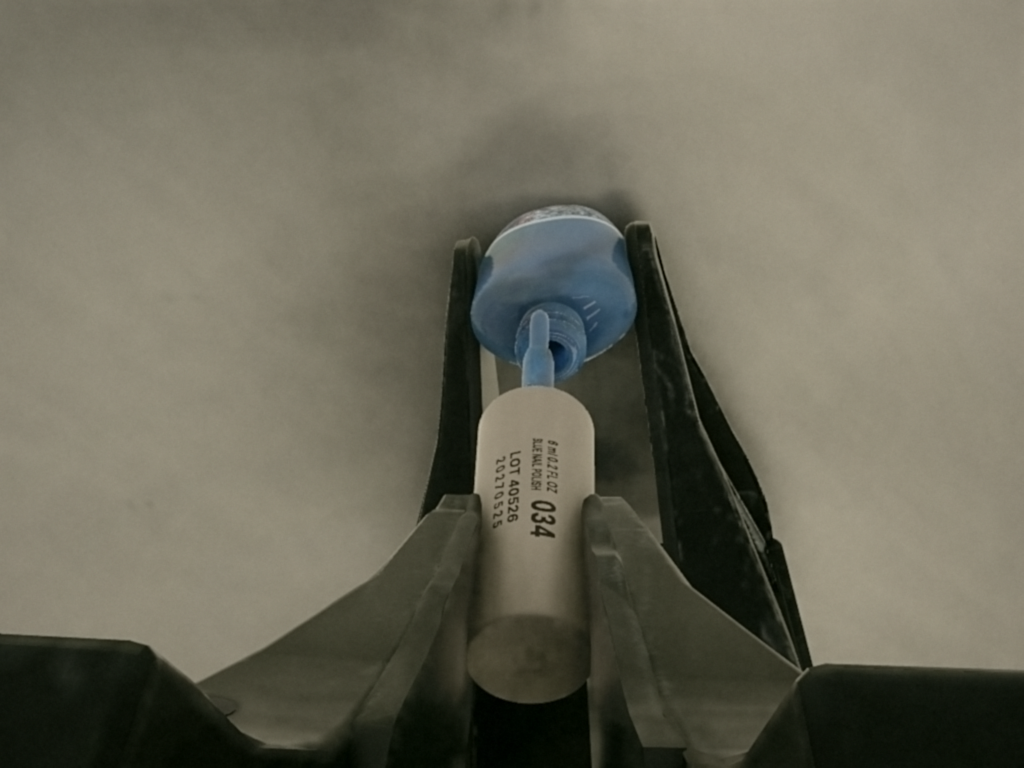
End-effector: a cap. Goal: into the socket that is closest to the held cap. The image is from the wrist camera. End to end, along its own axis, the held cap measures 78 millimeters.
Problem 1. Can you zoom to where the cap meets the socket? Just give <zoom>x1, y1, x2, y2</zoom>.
<zoom>430, 210, 680, 460</zoom>
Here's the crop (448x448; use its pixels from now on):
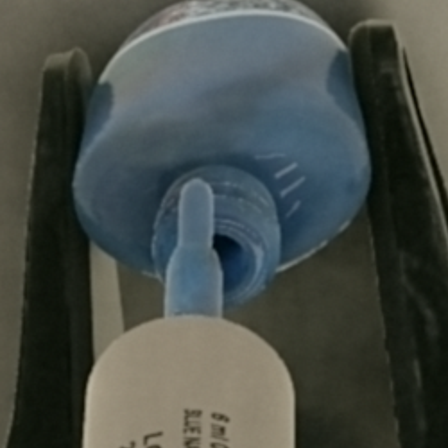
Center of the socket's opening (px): (215, 263)
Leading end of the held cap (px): (197, 185)
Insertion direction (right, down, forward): [0.05, -0.47, 0.88]
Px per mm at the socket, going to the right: 10.2
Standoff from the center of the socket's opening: 3.3 mm
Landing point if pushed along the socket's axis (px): (198, 171)
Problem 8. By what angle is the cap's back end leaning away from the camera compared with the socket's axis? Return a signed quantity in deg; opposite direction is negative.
5.8
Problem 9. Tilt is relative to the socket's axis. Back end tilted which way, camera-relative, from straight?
Away from the camera.
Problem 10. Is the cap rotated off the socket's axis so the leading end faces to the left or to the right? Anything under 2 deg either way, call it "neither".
neither
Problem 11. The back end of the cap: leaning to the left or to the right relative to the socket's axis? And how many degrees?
Right, 1.0 deg
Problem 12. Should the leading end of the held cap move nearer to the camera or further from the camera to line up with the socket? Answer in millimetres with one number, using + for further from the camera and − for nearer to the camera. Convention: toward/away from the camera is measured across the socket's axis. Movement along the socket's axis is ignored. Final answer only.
9.8
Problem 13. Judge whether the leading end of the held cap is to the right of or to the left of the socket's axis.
Left
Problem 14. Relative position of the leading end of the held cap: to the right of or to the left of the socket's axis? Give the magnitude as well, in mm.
Left, 2.2 mm
